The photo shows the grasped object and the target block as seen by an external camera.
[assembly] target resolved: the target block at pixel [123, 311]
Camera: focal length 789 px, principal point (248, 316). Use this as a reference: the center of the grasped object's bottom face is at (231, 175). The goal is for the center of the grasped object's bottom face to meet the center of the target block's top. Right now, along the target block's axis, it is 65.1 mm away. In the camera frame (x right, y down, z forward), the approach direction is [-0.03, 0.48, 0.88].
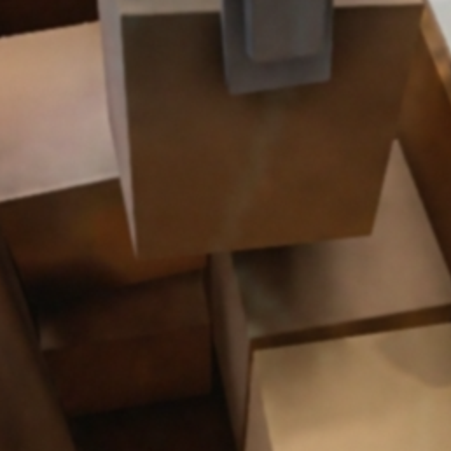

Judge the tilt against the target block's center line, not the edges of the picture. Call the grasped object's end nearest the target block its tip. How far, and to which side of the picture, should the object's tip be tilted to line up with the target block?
5° to the right
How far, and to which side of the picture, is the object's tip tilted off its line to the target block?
5° to the left
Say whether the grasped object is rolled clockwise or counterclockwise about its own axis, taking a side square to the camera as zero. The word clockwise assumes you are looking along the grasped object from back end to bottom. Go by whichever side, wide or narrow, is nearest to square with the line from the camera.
counterclockwise
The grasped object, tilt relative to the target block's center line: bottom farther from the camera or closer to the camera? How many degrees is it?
closer, 15°
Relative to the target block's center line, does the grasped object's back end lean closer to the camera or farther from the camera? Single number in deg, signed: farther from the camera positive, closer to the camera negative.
+15
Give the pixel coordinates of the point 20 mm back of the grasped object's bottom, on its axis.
(237, 105)
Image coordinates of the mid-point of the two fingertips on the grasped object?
(245, 18)
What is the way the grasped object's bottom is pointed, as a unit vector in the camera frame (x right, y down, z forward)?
[-0.08, 0.69, 0.72]
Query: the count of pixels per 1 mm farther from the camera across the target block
2.7
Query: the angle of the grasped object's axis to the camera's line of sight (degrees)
54°
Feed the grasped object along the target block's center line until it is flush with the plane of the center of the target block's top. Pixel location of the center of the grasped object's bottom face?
(229, 301)
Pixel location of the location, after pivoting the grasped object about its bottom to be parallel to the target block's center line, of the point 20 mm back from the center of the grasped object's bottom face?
(232, 120)
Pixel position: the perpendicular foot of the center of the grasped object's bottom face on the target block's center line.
(95, 185)
